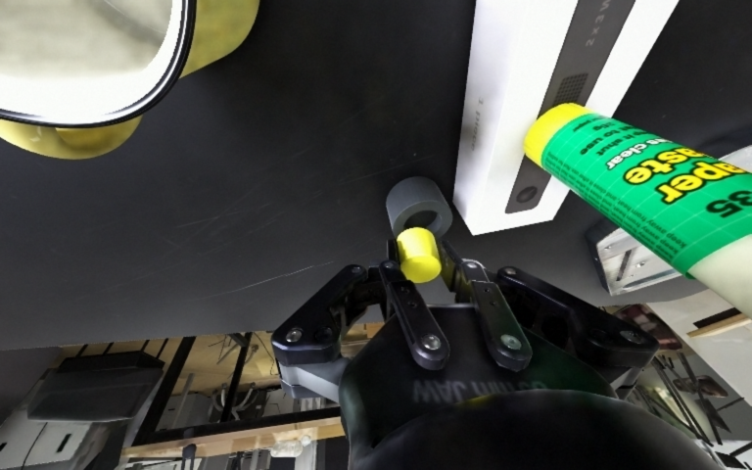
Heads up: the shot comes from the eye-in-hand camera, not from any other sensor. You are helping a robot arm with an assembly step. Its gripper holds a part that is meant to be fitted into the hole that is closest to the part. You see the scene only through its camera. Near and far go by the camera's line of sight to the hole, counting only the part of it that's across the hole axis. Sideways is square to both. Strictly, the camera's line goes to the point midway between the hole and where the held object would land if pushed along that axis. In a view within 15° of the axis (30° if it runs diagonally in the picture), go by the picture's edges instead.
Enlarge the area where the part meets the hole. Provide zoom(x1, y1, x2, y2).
zoom(380, 190, 480, 290)
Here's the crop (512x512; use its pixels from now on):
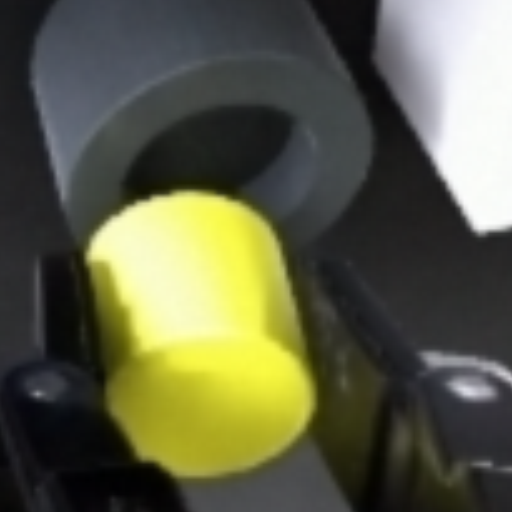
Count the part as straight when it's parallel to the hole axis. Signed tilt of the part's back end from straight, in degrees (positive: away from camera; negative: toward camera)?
-7.9°
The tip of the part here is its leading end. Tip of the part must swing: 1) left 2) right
1
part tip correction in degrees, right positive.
-5.3
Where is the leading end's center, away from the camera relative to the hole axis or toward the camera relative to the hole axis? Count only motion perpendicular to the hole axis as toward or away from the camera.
Away
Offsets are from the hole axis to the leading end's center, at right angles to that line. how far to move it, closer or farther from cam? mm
closer, 4.4 mm
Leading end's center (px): [180, 268]
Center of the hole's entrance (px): [219, 182]
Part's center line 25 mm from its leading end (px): [202, 389]
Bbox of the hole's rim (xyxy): [120, 103, 317, 251]
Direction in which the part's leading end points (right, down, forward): [0.02, -0.64, 0.77]
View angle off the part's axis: 42.7°
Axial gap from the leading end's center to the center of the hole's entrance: 10.6 mm
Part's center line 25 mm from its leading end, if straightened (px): [224, 399]
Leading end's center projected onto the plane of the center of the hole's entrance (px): [164, 221]
